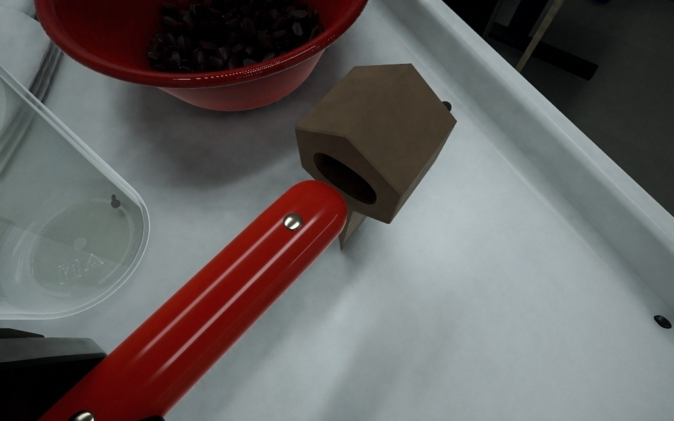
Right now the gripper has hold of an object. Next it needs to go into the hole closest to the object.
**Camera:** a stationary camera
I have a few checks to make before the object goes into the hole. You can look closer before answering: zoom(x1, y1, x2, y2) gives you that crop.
zoom(130, 81, 470, 421)
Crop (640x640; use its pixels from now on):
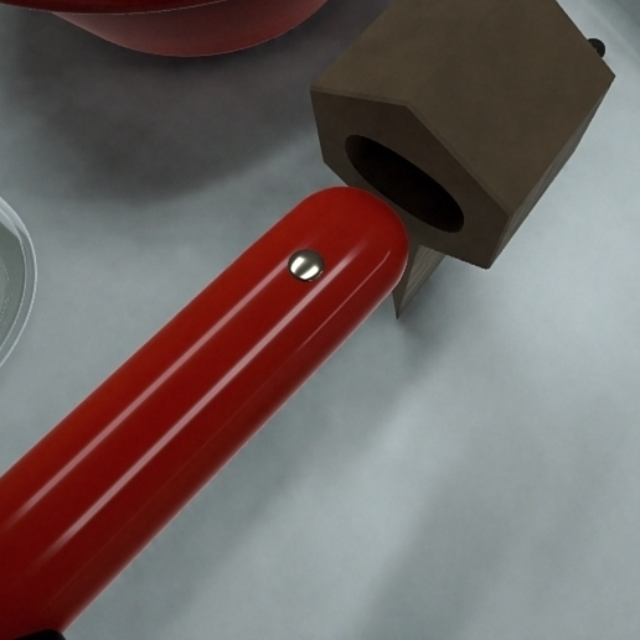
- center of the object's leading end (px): [384, 208]
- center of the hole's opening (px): [402, 185]
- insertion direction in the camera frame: [0.60, -0.74, 0.32]
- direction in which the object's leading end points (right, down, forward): [0.62, -0.63, 0.46]
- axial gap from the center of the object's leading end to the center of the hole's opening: 0.0040 m
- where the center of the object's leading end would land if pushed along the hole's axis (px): [400, 189]
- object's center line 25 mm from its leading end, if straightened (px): [269, 345]
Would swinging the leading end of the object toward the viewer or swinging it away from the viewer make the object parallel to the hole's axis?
toward
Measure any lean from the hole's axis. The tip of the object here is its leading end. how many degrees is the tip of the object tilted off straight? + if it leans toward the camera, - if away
-9°
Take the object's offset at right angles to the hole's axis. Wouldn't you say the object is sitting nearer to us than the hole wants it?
No
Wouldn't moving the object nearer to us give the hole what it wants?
Yes
